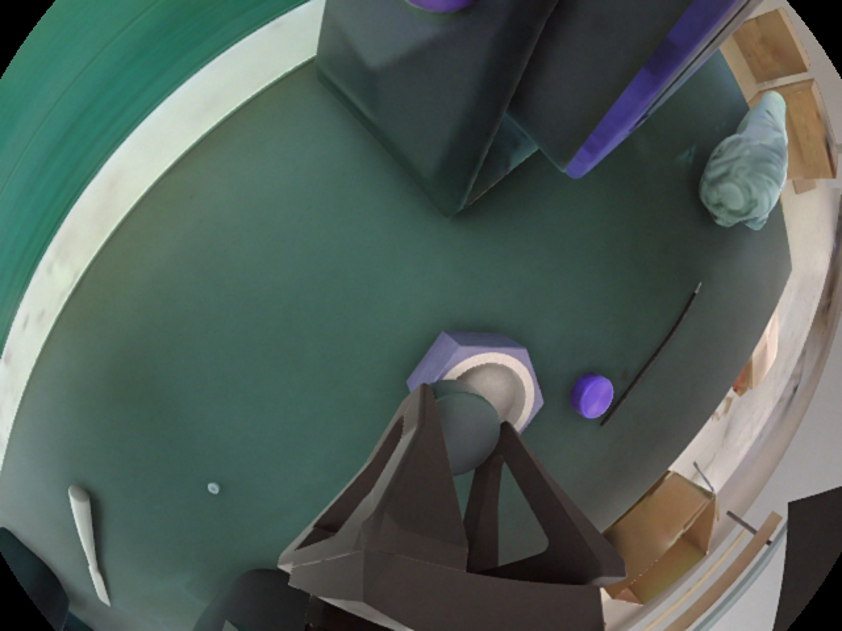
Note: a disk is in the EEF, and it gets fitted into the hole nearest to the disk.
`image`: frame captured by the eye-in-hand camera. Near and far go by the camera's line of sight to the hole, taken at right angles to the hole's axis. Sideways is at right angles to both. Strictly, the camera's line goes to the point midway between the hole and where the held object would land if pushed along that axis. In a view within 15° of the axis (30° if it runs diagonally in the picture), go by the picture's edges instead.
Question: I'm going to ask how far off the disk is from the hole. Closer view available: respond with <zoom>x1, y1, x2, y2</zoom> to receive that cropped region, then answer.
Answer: <zoom>310, 250, 600, 540</zoom>
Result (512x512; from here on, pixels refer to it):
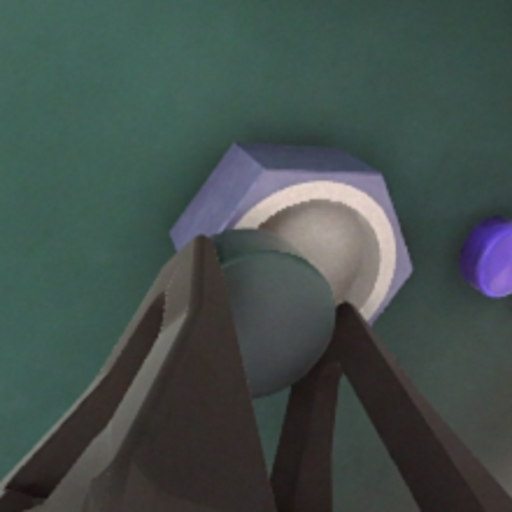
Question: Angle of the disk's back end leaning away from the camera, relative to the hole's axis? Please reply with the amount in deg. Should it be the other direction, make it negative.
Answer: 0
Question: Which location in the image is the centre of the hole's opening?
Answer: x=309, y=275
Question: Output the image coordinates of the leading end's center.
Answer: x=237, y=301
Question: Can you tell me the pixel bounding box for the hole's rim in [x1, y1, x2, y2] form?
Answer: [231, 199, 380, 342]
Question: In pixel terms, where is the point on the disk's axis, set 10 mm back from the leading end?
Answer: x=249, y=321
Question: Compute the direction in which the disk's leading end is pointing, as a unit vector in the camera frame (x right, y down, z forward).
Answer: [-0.20, -0.16, 0.97]
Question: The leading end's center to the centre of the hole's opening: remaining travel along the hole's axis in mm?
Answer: 1 mm
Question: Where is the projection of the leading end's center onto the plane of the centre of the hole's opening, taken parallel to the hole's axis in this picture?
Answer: x=236, y=299
